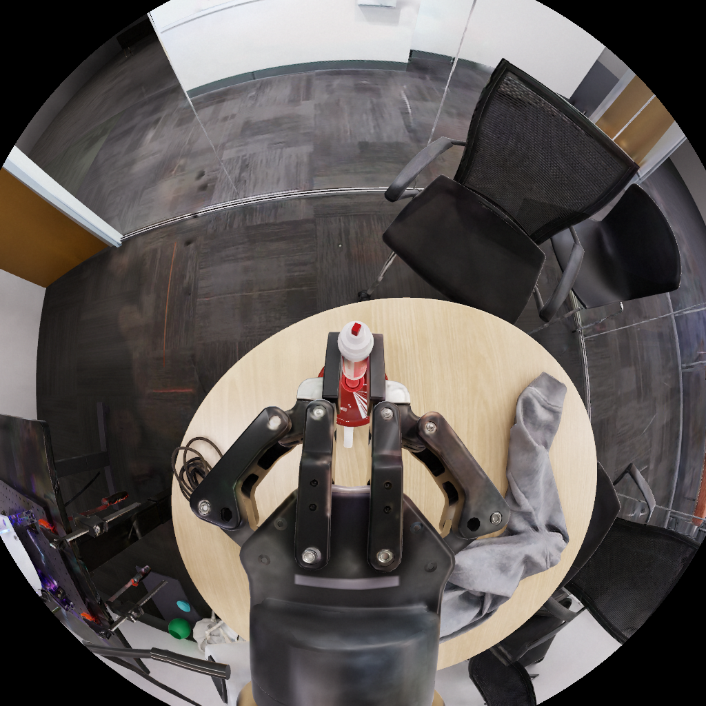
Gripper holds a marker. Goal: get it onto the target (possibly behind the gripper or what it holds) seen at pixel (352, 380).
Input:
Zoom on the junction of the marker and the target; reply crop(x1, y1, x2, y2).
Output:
crop(320, 320, 420, 420)
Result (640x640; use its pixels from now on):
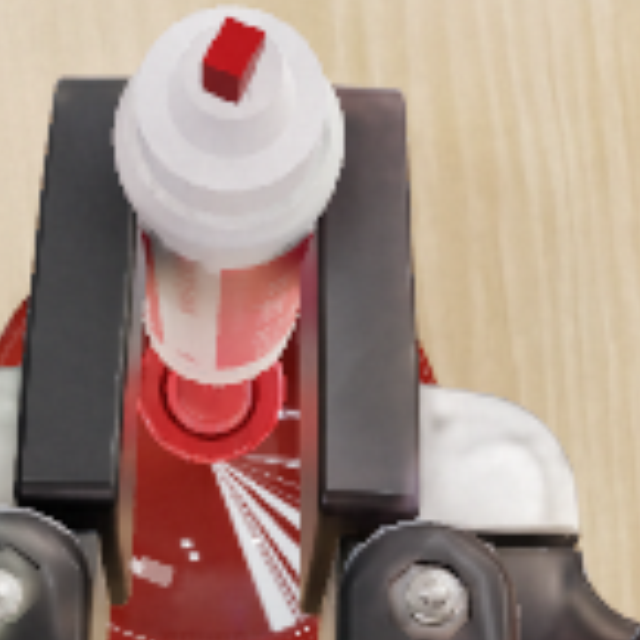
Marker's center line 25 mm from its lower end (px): (220, 279)
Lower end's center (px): (218, 312)

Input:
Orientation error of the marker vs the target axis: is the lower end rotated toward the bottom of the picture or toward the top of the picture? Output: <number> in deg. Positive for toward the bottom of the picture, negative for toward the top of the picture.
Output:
4
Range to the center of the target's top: 21.6 cm

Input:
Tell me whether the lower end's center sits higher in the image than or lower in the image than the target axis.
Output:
Higher

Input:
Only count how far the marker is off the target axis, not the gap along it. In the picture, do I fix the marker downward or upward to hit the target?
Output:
Fix it downward in the picture.

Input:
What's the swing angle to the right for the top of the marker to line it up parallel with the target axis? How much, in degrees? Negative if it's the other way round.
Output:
1
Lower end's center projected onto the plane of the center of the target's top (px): (218, 313)
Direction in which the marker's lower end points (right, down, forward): [0.00, 0.20, 0.98]

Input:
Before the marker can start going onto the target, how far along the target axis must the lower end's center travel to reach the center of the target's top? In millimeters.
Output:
Can't tell exactly from nearly end-on: about 0 to 6 mm. A side view would settle it.
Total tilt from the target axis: 4 deg
